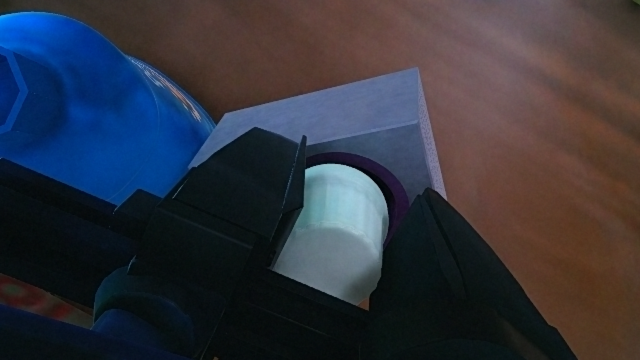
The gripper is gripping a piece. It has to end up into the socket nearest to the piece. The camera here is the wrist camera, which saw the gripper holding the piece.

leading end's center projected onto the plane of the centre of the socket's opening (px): [335, 199]
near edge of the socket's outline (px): [351, 164]
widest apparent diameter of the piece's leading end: 109 px
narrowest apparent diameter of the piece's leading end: 96 px
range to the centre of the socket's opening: 11.5 cm

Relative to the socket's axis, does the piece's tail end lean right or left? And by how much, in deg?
right, 4 degrees

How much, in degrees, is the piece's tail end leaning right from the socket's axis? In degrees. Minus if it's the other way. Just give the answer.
4

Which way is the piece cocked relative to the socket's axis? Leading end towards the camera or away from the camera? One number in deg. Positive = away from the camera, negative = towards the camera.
14

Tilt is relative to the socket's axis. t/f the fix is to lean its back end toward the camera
false
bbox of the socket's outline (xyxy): [288, 163, 396, 248]
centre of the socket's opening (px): [341, 208]
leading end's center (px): [332, 212]
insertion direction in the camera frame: [0.17, -0.58, 0.80]

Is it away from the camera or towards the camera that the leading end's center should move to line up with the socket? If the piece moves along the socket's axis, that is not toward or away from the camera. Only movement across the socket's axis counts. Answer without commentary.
away
